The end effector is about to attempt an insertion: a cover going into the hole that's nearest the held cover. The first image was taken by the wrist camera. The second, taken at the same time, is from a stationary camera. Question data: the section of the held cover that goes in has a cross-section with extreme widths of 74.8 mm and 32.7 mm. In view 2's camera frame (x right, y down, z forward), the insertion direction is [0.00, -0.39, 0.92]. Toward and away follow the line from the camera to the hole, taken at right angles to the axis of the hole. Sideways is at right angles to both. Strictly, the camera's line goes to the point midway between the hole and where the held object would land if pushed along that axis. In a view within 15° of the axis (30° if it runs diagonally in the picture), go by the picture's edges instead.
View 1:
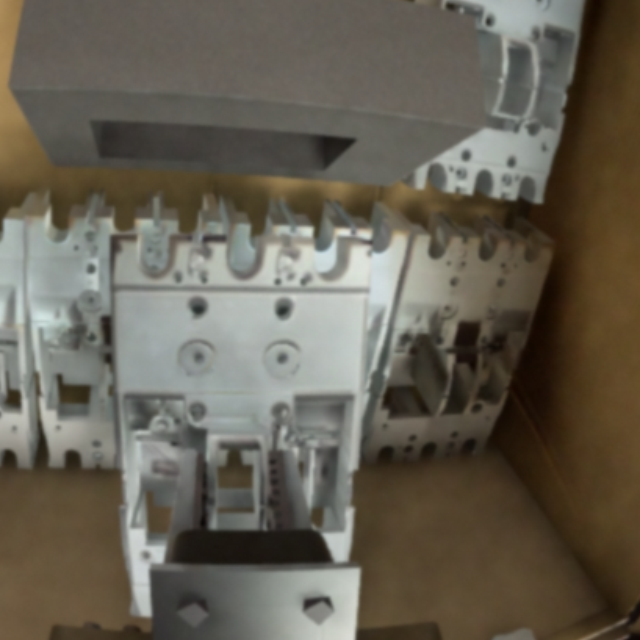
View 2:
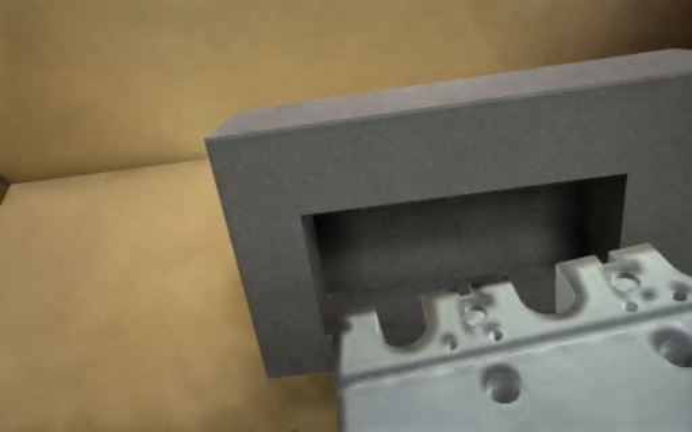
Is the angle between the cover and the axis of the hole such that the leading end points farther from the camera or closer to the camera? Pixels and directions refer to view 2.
Closer
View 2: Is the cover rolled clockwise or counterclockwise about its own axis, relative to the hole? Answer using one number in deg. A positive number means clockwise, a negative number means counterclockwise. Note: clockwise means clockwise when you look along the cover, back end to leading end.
-7
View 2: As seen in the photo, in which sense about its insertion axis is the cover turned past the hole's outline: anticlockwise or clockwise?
anticlockwise
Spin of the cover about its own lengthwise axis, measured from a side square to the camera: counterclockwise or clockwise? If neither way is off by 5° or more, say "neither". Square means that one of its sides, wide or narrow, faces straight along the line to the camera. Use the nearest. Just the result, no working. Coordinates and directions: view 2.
Clockwise
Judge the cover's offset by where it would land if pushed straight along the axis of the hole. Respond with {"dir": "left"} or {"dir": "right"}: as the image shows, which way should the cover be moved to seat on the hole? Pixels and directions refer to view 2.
{"dir": "left"}
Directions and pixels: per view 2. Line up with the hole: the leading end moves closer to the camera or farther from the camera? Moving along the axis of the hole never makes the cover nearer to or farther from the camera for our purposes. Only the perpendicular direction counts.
Closer
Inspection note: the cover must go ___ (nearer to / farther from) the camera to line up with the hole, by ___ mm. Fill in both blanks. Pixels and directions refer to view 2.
Nearer to, 4.4 mm
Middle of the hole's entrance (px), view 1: (219, 146)
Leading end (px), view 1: (240, 234)
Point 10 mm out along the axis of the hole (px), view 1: (218, 177)
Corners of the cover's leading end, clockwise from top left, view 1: (109, 234), (129, 230), (349, 235), (372, 240)
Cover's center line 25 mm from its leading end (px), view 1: (238, 314)
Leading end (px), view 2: (533, 328)
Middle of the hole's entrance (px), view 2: (463, 260)
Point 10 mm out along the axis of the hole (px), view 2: (473, 281)
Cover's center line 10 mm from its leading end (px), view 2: (554, 370)
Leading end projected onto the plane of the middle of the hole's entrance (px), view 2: (493, 262)
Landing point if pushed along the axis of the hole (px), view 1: (242, 149)
